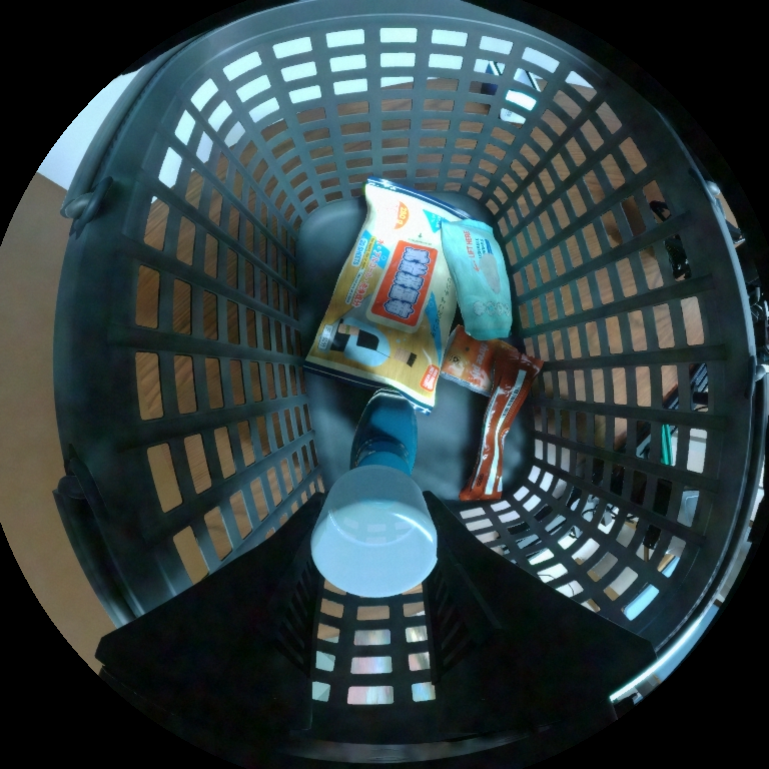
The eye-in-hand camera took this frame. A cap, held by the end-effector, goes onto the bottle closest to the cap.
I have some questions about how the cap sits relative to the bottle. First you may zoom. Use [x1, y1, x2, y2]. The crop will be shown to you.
[260, 400, 450, 590]
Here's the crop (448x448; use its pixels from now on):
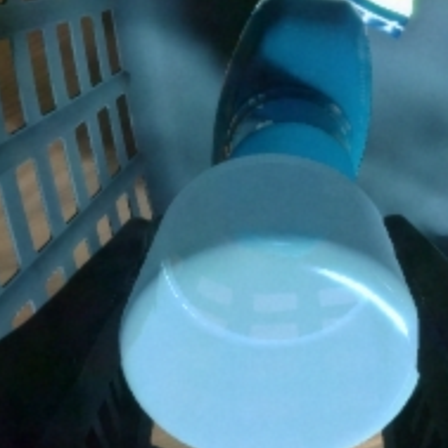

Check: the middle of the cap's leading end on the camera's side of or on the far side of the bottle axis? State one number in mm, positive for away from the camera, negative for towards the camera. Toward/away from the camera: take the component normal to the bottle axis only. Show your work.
Leading end at (272, 257), bottle at (289, 186)
Gap along the axis ≈ 35.4 mm
Pushed straight on, it lands at (277, 177)
Its miss has a component of 8.6 px towards the camera
Scale that way ≈ 4.77 px/mm
Offset = 8.6 / 4.77 = 1.8 mm
Answer: -1.8

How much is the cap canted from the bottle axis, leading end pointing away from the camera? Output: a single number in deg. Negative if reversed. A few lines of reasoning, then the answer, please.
If it were straight, the cap would be seen about 26° from end-on
It's seen about 28° from end-on
Its back end leans 28 - 26 = 2° away from the camera, so its leading end points towards the camera
Answer: -2
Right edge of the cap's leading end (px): (388, 257)
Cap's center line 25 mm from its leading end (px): (270, 360)
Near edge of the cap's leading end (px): (275, 151)
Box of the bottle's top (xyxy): [223, 123, 355, 244]
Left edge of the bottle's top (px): (222, 183)
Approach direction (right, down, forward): [0.00, -0.02, 1.00]
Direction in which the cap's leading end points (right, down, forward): [-0.02, -0.05, 1.00]
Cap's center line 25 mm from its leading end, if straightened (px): (266, 354)
